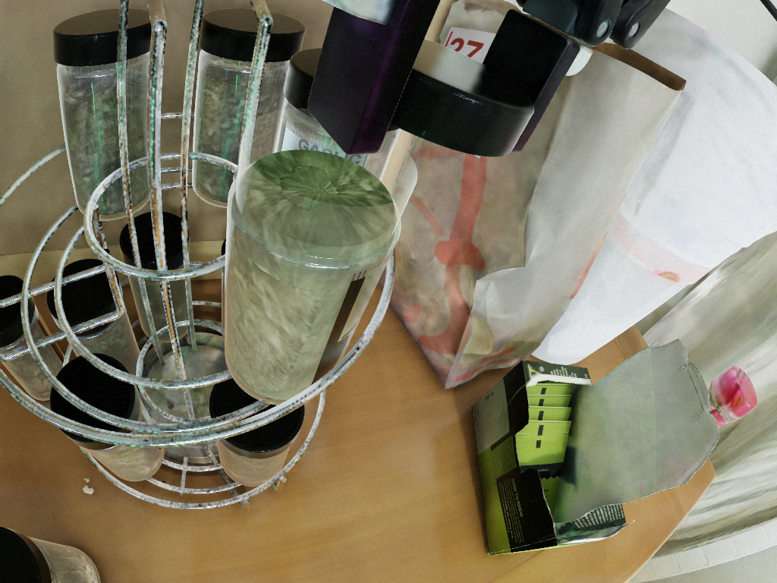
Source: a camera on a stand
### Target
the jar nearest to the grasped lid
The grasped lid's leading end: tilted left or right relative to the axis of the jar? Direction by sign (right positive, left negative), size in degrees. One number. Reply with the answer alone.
0
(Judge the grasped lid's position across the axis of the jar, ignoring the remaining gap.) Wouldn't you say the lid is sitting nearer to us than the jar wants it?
No
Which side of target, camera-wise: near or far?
Far.
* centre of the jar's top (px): [320, 191]
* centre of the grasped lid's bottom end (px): [431, 106]
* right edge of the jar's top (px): [394, 217]
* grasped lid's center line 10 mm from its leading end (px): [446, 71]
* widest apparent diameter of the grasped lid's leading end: 183 px
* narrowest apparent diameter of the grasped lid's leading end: 56 px
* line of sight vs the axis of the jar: 55°
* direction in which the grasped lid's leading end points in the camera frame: [-0.33, 0.63, 0.70]
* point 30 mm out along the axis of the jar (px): [356, 73]
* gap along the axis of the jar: 2.23 cm
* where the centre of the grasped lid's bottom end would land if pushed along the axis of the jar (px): [400, 176]
